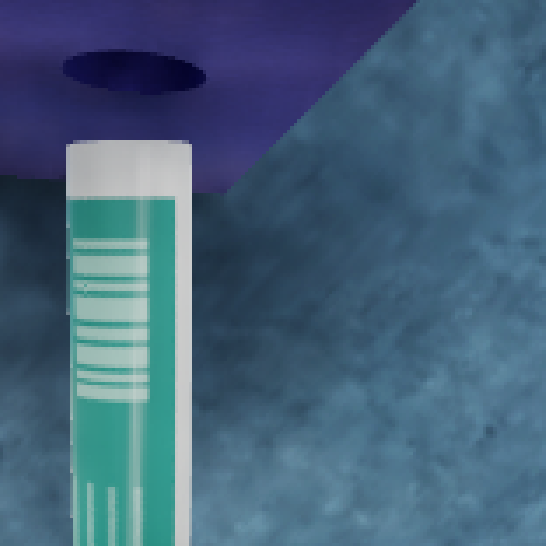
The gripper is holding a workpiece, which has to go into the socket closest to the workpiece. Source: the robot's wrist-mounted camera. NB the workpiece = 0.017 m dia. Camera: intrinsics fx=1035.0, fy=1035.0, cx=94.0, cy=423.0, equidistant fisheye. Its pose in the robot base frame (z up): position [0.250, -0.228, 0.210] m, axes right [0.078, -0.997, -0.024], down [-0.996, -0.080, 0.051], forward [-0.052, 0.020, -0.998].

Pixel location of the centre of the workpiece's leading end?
(129, 143)
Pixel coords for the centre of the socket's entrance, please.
(133, 73)
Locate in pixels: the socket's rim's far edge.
(132, 92)
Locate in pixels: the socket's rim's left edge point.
(60, 68)
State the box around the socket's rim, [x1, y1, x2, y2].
[60, 50, 207, 93]
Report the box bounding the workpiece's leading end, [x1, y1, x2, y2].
[67, 139, 191, 147]
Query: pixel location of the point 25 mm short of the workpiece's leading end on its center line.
(130, 324)
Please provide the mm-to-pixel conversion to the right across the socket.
7.9
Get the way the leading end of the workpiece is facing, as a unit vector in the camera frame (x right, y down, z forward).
[-0.01, -0.98, -0.21]
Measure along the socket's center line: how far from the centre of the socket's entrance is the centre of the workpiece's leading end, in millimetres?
6.7 mm
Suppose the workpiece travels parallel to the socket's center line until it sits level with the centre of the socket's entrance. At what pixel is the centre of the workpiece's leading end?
(133, 96)
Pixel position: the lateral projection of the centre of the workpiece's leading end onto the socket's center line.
(130, 123)
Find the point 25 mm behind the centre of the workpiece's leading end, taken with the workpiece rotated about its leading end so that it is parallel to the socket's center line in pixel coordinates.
(115, 325)
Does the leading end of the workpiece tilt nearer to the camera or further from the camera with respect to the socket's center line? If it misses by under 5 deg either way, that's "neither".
Nearer
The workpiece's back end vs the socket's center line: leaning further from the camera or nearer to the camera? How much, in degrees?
9 deg further
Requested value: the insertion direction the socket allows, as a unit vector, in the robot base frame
[1.00, 0.00, 0.00]
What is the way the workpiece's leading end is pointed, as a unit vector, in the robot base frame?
[0.98, 0.08, 0.16]
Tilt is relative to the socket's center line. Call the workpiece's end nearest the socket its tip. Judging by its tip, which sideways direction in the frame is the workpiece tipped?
Left
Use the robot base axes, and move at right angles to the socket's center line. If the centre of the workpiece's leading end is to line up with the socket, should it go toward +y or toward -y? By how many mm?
0.0 mm
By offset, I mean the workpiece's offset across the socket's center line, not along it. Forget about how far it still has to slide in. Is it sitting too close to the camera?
No
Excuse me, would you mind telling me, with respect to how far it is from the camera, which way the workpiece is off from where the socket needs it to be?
Too far from the camera
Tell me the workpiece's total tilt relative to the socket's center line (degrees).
10
